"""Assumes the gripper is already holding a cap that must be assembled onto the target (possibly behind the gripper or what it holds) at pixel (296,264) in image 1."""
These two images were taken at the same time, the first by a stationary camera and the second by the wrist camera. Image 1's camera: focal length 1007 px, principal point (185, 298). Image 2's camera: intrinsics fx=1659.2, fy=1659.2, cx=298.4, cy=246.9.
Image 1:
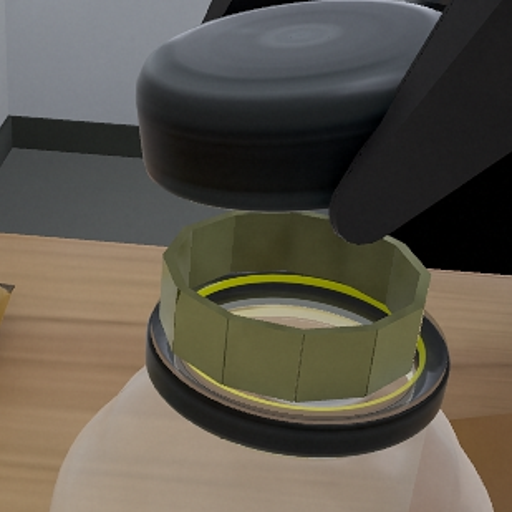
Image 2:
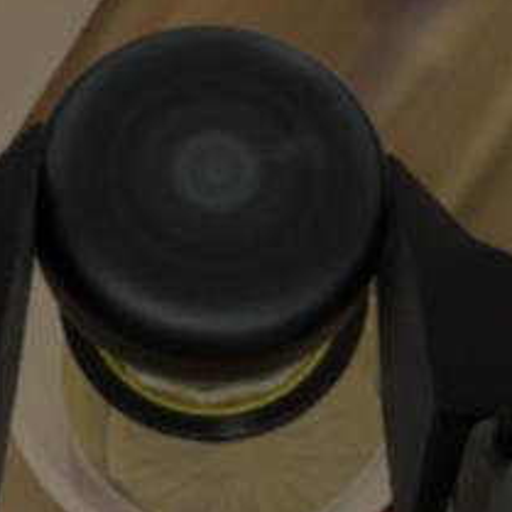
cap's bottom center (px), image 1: (308, 142)
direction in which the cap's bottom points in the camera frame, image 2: [-0.11, 0.38, 0.92]
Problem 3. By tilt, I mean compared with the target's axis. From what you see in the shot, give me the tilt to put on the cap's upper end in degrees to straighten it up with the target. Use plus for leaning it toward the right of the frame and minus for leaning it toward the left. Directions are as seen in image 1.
11°
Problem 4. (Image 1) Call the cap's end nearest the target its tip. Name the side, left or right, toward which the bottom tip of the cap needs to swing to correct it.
left
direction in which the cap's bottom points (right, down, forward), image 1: [0.13, 0.86, 0.48]
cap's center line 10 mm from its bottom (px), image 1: (302, 63)
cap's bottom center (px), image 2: (208, 218)
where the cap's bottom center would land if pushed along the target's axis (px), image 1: (293, 264)
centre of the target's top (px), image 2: (212, 254)
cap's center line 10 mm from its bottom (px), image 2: (213, 183)
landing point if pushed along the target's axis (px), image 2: (213, 251)
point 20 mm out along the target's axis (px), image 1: (314, 119)
